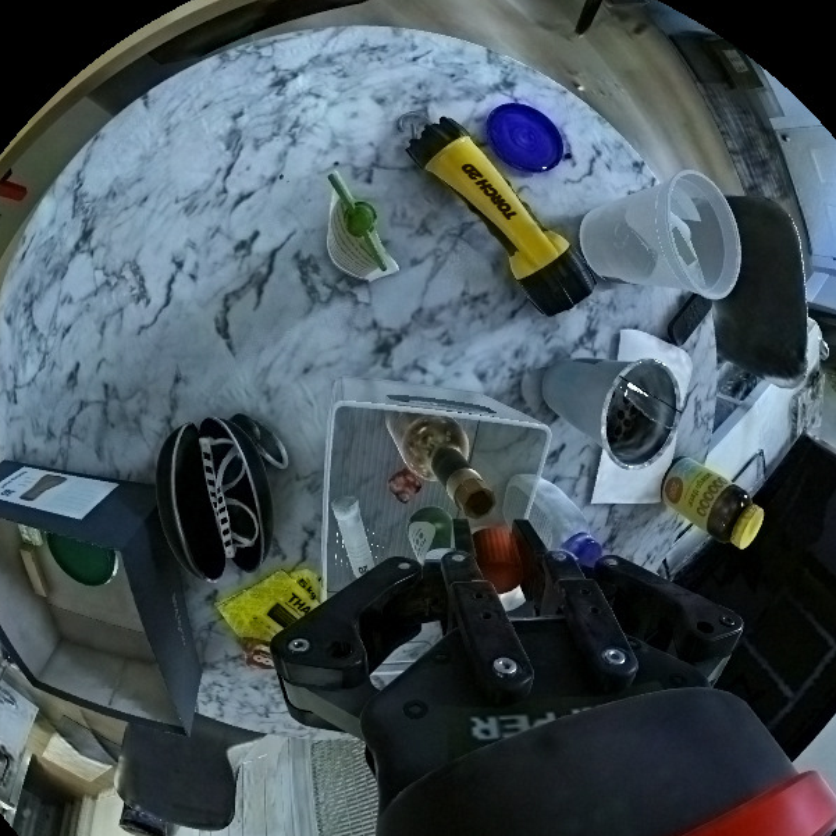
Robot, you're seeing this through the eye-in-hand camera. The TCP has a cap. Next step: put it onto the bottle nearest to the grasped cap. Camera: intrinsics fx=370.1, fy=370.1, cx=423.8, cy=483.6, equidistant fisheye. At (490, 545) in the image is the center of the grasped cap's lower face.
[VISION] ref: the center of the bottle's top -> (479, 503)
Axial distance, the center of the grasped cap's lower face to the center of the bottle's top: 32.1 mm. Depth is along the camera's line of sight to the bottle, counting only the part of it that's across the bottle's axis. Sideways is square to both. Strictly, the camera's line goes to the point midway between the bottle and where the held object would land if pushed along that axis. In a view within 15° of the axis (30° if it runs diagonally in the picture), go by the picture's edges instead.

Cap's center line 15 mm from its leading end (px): (495, 571)
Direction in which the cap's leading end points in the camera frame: [0.00, -0.61, 0.79]
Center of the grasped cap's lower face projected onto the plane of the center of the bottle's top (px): (467, 510)
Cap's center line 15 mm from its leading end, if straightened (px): (503, 564)

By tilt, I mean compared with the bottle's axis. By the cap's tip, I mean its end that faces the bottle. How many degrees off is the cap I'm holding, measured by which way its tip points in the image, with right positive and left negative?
17°

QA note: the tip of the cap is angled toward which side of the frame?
Right

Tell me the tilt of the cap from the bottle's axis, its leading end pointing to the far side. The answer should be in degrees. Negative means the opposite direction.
-3
